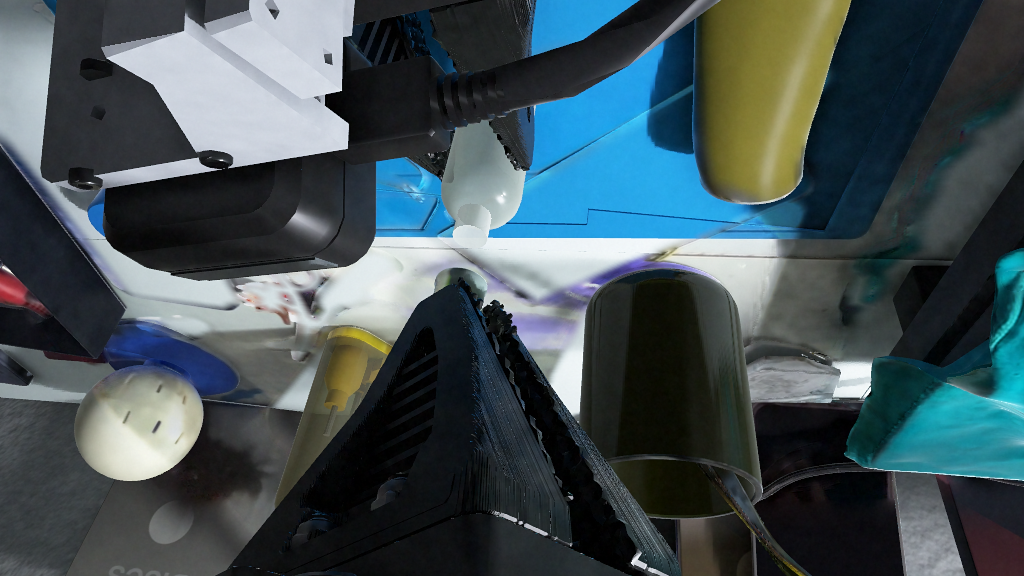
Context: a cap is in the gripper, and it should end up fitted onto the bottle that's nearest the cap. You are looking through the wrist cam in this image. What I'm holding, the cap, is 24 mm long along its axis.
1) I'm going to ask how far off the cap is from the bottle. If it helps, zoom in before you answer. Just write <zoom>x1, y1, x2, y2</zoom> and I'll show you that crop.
<zoom>400, 160, 550, 310</zoom>
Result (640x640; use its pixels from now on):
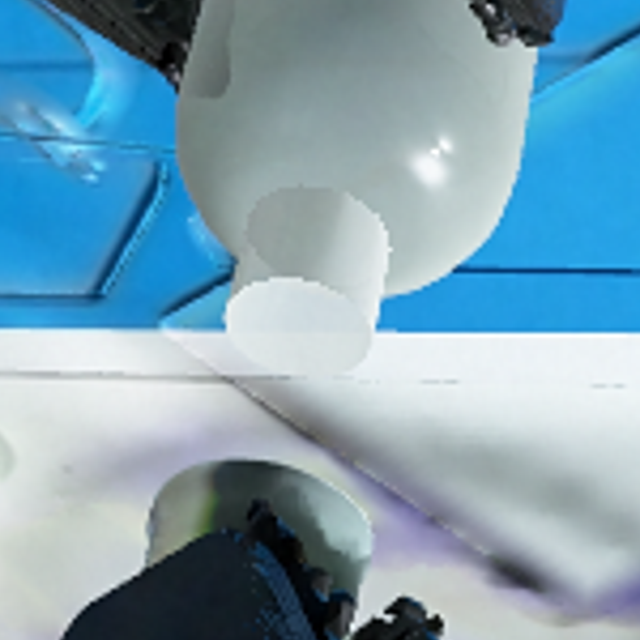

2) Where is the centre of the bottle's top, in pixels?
(298, 329)

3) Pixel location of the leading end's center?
(262, 528)

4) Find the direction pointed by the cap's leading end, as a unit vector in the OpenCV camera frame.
[0.12, -0.80, 0.59]

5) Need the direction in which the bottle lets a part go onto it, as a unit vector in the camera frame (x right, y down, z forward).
[0.12, -0.80, 0.59]

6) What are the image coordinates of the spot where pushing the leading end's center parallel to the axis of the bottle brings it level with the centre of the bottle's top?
(314, 282)

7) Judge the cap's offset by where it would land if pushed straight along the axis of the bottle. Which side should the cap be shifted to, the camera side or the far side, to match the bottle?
The far side, 5.4 mm.
